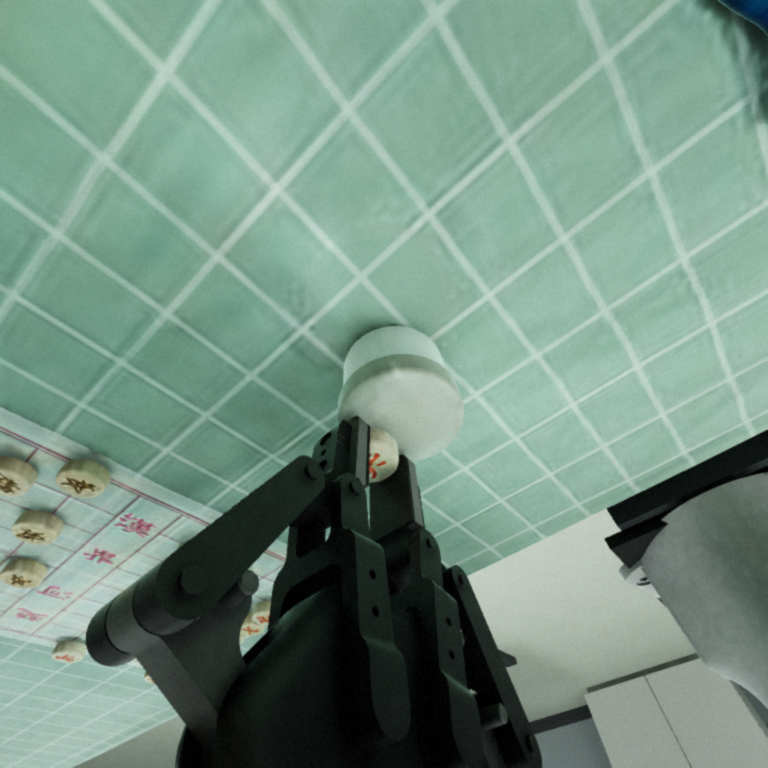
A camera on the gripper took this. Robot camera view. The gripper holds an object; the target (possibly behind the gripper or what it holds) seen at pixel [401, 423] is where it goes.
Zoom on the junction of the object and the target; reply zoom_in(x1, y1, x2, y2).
zoom_in(230, 270, 560, 600)
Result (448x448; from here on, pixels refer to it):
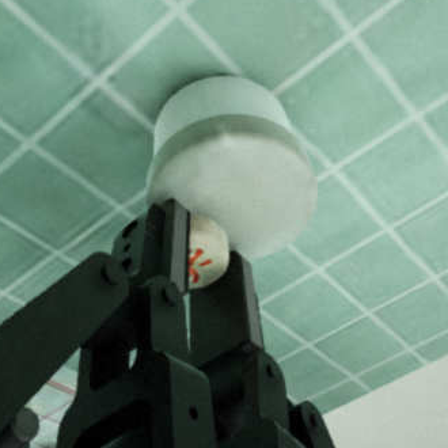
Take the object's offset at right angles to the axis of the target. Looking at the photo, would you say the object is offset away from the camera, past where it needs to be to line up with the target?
Yes
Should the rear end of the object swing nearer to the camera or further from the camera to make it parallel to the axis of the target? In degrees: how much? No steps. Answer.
4 deg further
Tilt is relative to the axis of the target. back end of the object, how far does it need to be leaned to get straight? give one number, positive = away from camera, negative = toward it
+4°
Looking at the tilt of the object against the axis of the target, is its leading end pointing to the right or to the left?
right
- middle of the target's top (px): (233, 208)
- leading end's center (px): (190, 241)
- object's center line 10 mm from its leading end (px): (189, 263)
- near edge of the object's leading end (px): (186, 212)
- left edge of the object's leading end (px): (153, 244)
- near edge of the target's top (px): (228, 138)
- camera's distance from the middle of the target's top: 17.4 cm
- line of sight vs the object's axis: 42 deg
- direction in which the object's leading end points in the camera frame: [-0.01, -0.54, 0.84]
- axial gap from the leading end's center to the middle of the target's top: 2 mm
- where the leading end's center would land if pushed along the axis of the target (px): (189, 238)
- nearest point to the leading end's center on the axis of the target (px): (234, 211)
